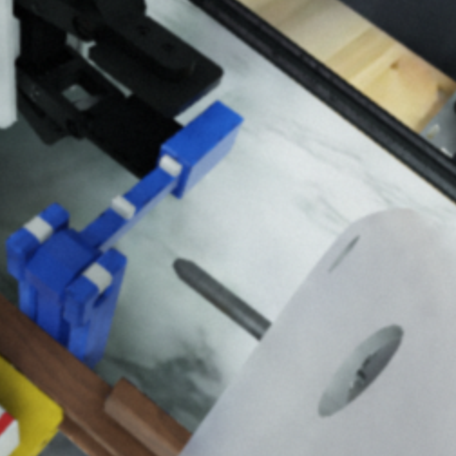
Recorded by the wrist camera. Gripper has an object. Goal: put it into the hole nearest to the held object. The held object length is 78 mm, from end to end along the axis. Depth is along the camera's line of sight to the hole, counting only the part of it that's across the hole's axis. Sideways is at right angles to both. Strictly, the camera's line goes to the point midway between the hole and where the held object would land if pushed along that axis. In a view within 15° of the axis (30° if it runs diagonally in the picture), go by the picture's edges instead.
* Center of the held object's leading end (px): (174, 261)
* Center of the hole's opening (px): (102, 296)
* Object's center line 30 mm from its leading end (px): (258, 326)
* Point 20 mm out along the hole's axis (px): (154, 338)
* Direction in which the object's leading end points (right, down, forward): [-0.81, -0.57, 0.16]

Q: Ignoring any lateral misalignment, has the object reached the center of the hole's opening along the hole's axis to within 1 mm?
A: No
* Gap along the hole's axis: 12.2 mm
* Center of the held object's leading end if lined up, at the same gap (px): (134, 322)
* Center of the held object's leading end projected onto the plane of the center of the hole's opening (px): (142, 236)

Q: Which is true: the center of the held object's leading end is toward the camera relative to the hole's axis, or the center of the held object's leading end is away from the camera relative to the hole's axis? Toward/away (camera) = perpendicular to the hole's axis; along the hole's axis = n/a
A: Toward

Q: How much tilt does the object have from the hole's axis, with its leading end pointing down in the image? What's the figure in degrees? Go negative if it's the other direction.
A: 0.2
